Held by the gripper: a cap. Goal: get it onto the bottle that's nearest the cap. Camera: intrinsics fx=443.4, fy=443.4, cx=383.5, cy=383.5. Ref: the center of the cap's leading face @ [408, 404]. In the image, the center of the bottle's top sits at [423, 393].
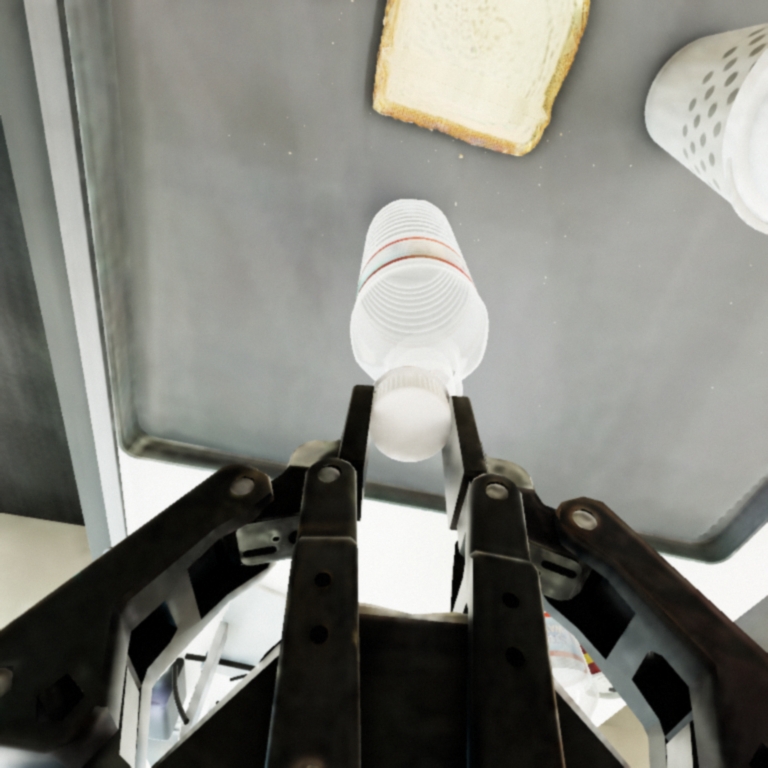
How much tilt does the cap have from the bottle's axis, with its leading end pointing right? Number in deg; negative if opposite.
-1
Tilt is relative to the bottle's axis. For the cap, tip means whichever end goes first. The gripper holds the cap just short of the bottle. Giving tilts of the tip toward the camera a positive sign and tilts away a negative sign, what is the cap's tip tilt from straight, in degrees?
-11°
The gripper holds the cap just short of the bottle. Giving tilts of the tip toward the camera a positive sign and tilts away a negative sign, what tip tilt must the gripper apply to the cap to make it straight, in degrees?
+11°
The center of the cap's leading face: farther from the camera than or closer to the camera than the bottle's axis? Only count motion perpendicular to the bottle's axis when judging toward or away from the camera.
closer
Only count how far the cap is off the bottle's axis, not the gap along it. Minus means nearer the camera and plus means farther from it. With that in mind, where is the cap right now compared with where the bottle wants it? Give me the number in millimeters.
-2.0 mm
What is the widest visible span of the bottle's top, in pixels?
64 px
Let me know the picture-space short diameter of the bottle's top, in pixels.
52 px
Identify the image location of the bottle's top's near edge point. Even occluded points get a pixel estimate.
[422, 366]
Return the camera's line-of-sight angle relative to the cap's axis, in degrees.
25°
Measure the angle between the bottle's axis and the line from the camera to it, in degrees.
35°
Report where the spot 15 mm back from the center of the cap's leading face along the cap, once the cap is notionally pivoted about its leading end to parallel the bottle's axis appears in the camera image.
[409, 433]
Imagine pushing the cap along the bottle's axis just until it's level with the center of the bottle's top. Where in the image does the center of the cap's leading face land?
[408, 389]
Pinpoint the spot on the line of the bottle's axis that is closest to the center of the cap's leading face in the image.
[424, 408]
